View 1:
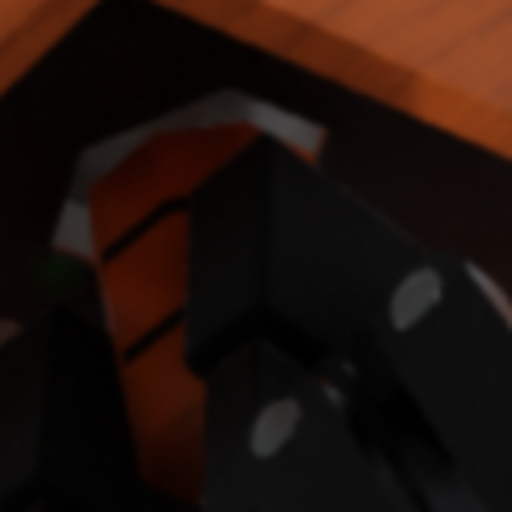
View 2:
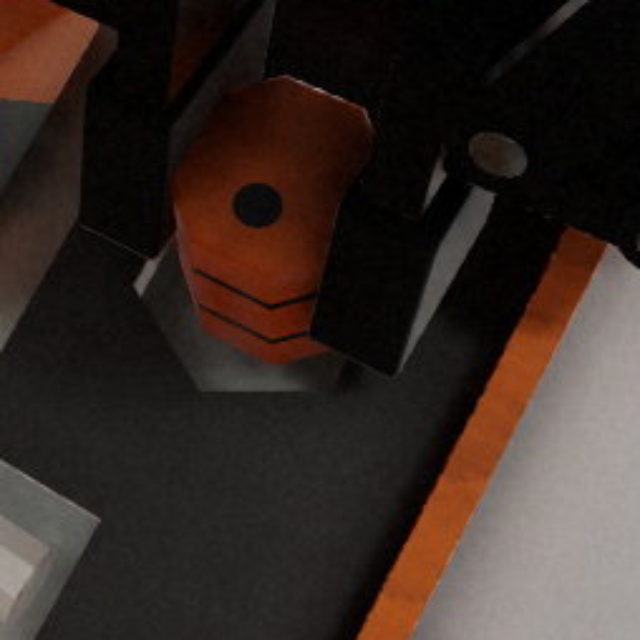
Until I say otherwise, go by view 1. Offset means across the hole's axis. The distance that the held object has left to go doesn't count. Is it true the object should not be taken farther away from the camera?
No

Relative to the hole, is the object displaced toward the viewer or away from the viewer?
Toward the viewer

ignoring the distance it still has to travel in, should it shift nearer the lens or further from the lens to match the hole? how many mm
further from the lens, 1.7 mm

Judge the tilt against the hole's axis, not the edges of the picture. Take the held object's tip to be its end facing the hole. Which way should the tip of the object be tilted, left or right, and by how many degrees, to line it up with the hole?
Left, 6.4 degrees

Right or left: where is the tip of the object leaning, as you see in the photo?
right

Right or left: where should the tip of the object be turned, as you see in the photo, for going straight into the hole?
left

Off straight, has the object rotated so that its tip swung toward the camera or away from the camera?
Away from the camera

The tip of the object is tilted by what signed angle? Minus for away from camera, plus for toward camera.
-2.9°
